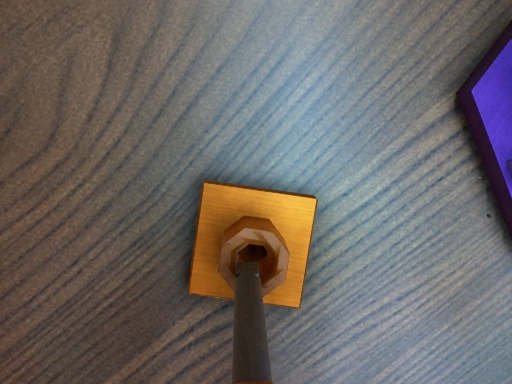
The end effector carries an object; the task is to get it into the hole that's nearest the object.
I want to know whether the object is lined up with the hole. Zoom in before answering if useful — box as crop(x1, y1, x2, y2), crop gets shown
crop(180, 210, 300, 330)
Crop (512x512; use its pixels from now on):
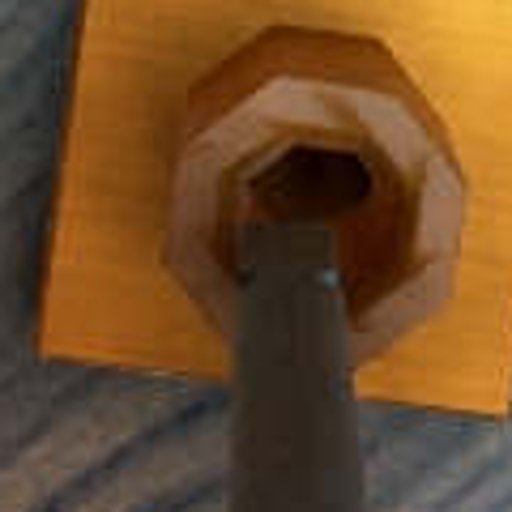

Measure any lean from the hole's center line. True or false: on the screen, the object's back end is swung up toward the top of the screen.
False

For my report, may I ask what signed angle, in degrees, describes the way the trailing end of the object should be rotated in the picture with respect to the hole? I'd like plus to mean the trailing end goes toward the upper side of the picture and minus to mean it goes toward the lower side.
+4°

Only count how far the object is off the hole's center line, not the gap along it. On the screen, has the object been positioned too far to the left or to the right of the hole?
It has been positioned too far to the left.

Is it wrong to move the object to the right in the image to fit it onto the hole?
No
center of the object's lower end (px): (287, 253)
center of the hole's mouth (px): (315, 226)
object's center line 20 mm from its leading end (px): (290, 337)
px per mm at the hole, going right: 11.3
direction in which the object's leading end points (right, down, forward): [-0.03, -0.19, 0.98]
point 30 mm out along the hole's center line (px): (325, 327)

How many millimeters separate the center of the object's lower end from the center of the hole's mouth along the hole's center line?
Hard to tell from nearly end-on: roughly 0 to 9 mm. A look from the side would help.
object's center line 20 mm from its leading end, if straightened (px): (290, 321)
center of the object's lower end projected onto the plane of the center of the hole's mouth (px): (286, 250)
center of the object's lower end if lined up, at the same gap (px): (316, 229)
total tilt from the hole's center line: 4 degrees
